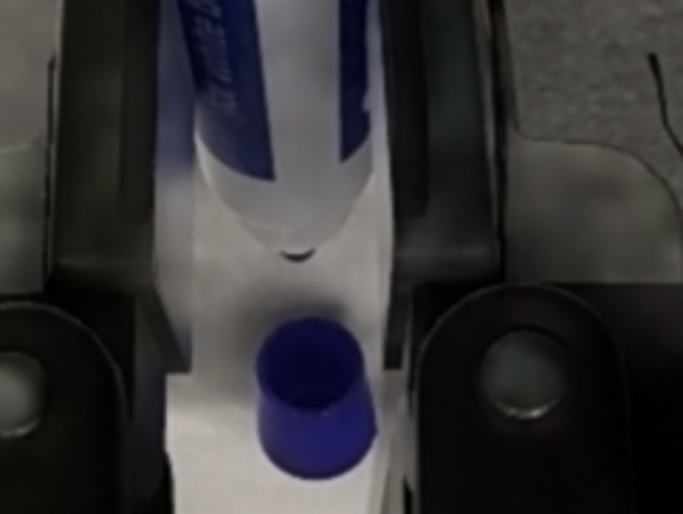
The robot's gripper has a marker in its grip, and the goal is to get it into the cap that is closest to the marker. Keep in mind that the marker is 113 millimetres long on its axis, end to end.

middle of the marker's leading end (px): [299, 251]
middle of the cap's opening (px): [310, 365]
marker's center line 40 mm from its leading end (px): [284, 69]
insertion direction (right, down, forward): [0.08, 0.52, 0.85]
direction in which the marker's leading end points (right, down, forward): [0.06, 0.43, 0.90]
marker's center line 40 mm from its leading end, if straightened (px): [274, 30]
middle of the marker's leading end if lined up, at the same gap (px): [294, 227]
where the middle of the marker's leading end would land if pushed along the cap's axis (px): [313, 385]

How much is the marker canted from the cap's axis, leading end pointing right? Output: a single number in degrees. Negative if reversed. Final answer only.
-1

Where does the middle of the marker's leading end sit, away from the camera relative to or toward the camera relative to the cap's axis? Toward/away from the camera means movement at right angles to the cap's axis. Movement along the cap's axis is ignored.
toward

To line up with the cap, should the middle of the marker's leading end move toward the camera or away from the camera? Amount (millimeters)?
away, 3.2 mm

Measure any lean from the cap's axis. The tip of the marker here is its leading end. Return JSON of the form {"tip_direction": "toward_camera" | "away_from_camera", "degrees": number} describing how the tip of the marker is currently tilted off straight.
{"tip_direction": "away_from_camera", "degrees": 6}

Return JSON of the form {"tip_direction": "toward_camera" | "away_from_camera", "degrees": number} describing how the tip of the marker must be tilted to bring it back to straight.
{"tip_direction": "toward_camera", "degrees": 6}
